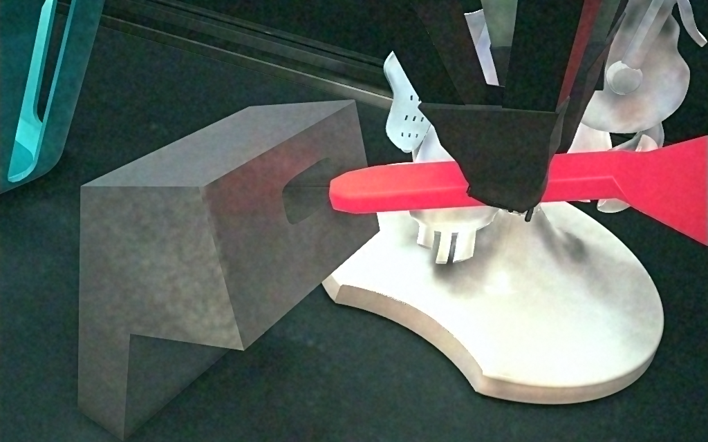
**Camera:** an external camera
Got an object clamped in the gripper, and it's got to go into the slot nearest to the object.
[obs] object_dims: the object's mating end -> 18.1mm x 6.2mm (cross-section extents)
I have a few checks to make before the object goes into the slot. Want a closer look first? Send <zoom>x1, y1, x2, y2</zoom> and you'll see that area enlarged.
<zoom>200, 40, 490, 330</zoom>
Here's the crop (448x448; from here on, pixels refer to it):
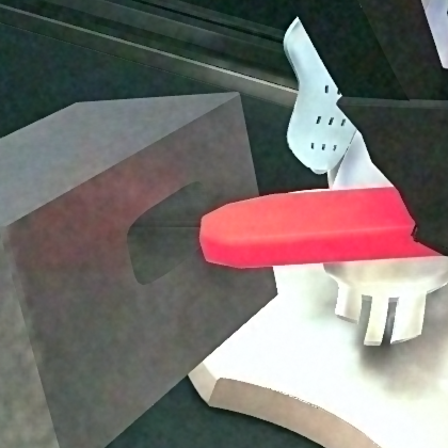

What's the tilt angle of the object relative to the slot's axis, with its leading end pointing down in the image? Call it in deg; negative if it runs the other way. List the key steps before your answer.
Leading end at (209, 231)
30 mm back along its center line: (379, 227)
If it were straight, that would be at (379, 232)
The difference has a component of 5.2 px up in the image
At about 6.75 px/mm, that's 5.2 / 6.75 = 0.8 mm
Its tail end leans asin(0.8 / 30) = 2° that way, so its leading end points down in the image
Answer: 2

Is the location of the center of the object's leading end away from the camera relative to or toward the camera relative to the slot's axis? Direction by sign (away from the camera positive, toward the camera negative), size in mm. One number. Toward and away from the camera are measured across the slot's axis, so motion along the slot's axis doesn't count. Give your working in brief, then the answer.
Leading end at (209, 231), slot at (171, 232)
Gap along the axis ≈ 2.2 mm
Pushed straight in, it lands at (198, 231)
Its miss has a component of 26.9 px away from the camera
Scale that way ≈ 3.51 px/mm
Offset = 26.9 / 3.51 = 7.7 mm
Answer: 7.7

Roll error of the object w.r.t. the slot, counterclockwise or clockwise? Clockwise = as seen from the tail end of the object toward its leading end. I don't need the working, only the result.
counterclockwise

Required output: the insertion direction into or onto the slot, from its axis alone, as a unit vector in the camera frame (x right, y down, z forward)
[-0.85, -0.03, 0.52]

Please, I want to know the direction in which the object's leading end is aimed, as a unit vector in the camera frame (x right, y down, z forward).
[-0.85, 0.00, 0.53]
